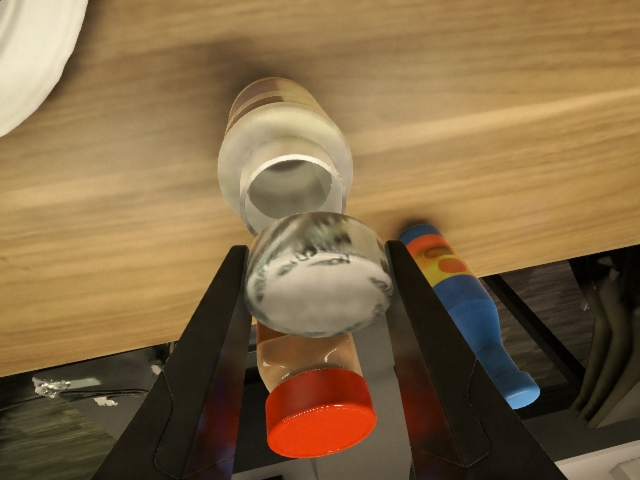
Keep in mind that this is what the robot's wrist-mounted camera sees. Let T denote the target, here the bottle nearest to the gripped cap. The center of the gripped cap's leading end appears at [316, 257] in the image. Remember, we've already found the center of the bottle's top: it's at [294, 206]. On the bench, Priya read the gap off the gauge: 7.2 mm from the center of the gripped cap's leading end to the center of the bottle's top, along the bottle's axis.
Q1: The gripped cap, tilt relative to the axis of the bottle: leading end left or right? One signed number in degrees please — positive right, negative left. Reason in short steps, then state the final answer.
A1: Leading end at [316, 257]
10 mm back along its center line: [317, 284]
If it were straight, that would be at [322, 279]
The difference has a component of 5.9 px left
At about 3.68 px/mm, that's 5.9 / 3.68 = 1.6 mm
Its rear end leans asin(1.6 / 10) = 9° that way, so its leading end points right
So: +9
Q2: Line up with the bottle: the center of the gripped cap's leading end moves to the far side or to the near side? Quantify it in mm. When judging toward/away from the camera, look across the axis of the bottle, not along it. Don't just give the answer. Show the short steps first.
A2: Leading end at [316, 257], bottle at [294, 206]
Gap along the axis ≈ 7.2 mm
Pushed straight on, it lands at [313, 243]
Its miss has a component of 39.5 px to the far side
Scale that way ≈ 2.79 px/mm
Offset = 39.5 / 2.79 = 14.2 mm
So: near side, 14.2 mm
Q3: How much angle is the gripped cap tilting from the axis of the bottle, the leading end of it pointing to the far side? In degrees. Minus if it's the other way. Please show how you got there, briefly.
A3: Leading end at [316, 257]
10 mm back along its center line: [317, 284]
If it were straight, that would be at [322, 279]
The difference has a component of 4.3 px to the far side
At about 2.67 px/mm, that's 4.3 / 2.67 = 1.6 mm
Its rear end leans asin(1.6 / 10) = 9° that way, so its leading end points to the near side
So: -9
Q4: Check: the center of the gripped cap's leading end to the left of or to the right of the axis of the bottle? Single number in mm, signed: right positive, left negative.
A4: +2.7
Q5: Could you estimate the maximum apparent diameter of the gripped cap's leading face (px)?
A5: 129 px
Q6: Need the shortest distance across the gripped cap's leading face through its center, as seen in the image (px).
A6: 86 px
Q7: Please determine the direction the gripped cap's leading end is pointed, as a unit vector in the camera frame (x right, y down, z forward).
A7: [-0.04, -0.72, 0.69]
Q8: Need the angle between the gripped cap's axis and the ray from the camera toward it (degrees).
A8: 49 degrees
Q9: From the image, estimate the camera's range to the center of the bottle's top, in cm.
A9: 9.0 cm
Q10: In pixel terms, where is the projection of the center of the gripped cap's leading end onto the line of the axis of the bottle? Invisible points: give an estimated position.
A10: [297, 219]
